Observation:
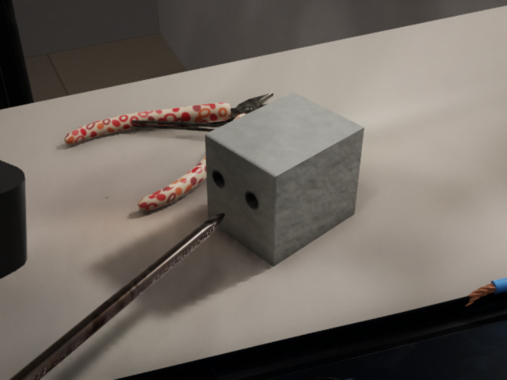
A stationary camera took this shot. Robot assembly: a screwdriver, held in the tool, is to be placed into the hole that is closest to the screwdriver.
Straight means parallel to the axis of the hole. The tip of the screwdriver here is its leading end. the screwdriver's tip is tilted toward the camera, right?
no
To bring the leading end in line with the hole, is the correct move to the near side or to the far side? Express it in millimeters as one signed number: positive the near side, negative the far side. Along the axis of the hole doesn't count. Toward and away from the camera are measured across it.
+0.8
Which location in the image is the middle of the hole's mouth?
(251, 200)
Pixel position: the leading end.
(223, 214)
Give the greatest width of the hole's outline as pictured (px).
17
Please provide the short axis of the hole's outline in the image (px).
9
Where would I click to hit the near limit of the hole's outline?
(256, 198)
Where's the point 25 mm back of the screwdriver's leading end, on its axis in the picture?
(180, 250)
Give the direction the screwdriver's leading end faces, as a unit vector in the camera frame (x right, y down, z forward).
[0.54, -0.45, 0.71]
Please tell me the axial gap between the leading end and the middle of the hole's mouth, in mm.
12.7
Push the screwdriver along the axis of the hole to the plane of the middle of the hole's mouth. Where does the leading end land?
(249, 199)
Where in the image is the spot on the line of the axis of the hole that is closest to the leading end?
(225, 215)
